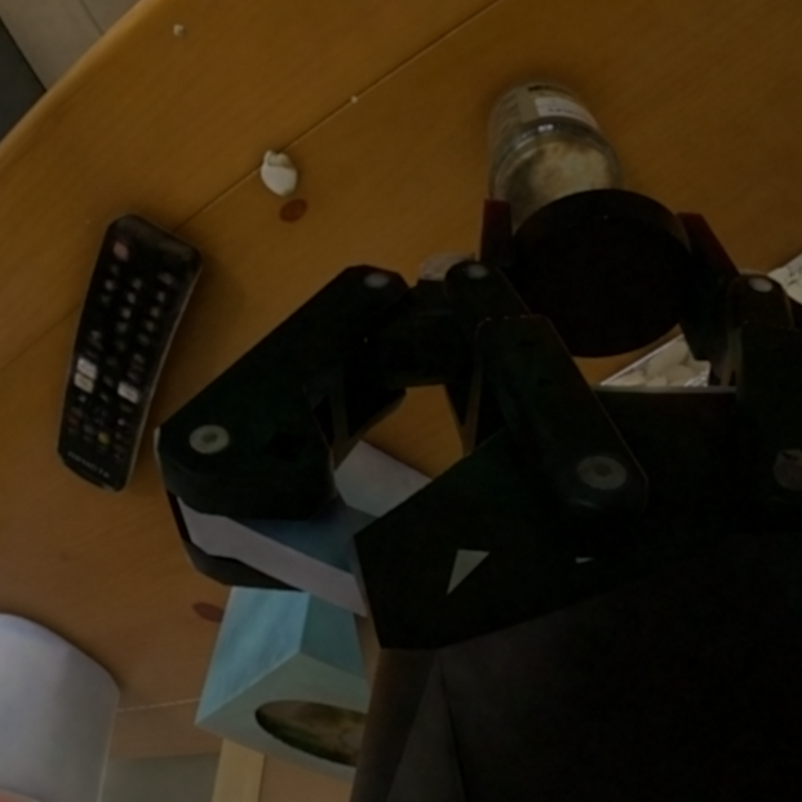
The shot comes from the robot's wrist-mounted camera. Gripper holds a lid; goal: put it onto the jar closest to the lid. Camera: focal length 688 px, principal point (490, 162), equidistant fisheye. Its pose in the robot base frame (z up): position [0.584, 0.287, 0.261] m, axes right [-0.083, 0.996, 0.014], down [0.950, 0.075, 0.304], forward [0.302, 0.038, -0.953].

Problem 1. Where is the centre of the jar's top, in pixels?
(561, 205)

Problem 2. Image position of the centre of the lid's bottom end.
(598, 264)

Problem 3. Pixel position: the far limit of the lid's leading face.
(619, 324)

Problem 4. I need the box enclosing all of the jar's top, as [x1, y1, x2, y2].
[495, 142, 625, 264]

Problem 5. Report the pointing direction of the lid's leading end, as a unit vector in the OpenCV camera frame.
[0.03, -0.54, 0.84]

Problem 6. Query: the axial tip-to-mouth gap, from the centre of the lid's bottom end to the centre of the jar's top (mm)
30.7

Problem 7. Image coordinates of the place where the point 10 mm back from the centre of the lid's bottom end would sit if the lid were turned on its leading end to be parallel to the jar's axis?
(605, 284)

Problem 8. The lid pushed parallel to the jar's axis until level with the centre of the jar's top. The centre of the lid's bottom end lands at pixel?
(580, 214)

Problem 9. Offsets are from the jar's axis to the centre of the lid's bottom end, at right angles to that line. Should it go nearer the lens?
Yes

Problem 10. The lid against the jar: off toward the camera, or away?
away

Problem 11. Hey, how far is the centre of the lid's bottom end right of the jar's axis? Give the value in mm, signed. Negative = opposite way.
4.2

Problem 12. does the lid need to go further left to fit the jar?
yes

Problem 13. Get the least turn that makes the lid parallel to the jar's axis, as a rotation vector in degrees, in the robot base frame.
[-1, -15, 0]

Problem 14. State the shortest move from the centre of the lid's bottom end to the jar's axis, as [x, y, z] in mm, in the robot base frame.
[-2.3, -5.6, 0.0]

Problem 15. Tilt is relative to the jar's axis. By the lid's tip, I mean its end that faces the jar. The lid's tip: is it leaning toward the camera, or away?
toward

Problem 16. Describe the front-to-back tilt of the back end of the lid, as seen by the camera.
Leaning away from the camera

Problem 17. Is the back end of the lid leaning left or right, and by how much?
Left, 7°

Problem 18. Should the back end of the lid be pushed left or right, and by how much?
Right, 7°

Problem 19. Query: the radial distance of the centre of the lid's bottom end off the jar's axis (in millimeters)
6.1
